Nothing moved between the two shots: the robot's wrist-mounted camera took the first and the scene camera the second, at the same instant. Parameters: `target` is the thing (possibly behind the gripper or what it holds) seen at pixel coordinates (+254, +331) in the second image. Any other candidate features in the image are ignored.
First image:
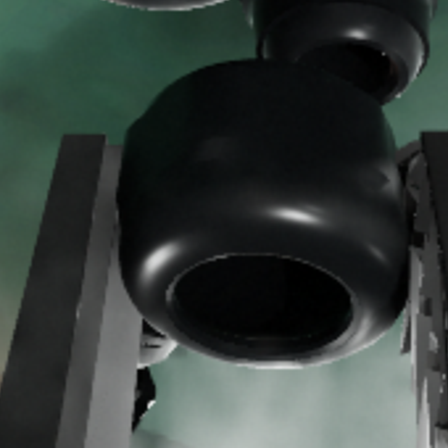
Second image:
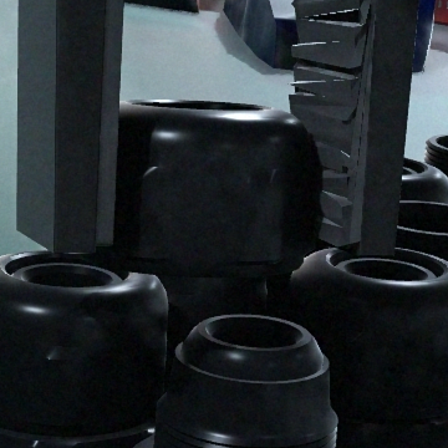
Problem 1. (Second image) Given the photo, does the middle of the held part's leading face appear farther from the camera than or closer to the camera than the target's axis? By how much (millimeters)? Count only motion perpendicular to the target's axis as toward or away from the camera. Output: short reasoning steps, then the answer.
The second image: leading end at [192, 260], target at [254, 331]
The first image: leading end at [263, 146], target at [342, 76]
Let g be the gap along the axis, d the offset away from the second image's camera, and s the offset to the right in the second image
s ≈ -11.7 mm
In the second image it looks 11.3 mm out along the axis: 0.95 g + 0.31 d + 0.01 s = 11.3
In the first image it looks 10.0 mm out along the axis: 0.81 g - 0.55 d + 0.22 s = 10.0
Solving: g = 13.2 mm, d = -3.5 mm
Answer: Closer, 3.5 mm
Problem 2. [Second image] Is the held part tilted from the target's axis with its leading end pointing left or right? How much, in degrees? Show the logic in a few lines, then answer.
Leading end at [192, 260]
20 mm back along its center line: [197, 143]
If it were straight, that would be at [200, 145]
The difference has a component of 4.3 px left
At about 5.95 px/mm, that's 4.3 / 5.95 = 0.7 mm
Its back end leans asin(0.7 / 20) = 2° that way, so its leading end points right
Answer: Right, 2°
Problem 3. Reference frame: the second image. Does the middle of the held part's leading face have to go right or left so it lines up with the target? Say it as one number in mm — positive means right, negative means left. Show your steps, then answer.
Leading end at [192, 260], target at [254, 331]
Gap along the axis ≈ 13.1 mm
Pushed straight on, it lands at [186, 332]
Its miss has a component of 67.1 px left
Scale that way ≈ 5.74 px/mm
Offset = 67.1 / 5.74 = 11.7 mm
Answer: +11.7
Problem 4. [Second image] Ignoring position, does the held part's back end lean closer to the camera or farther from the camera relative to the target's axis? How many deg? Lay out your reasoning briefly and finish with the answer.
If it were straight, the held part would be seen about 74° from end-on
It's seen about 81° from end-on
Its back end leans 81 - 74 = 7° farther from the camera, so its leading end points closer to the camera
Answer: Farther, 7°
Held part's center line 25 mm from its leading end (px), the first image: [261, 299]
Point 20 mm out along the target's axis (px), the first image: [349, 191]
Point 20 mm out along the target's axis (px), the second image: [263, 221]
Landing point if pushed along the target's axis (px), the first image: [264, 75]
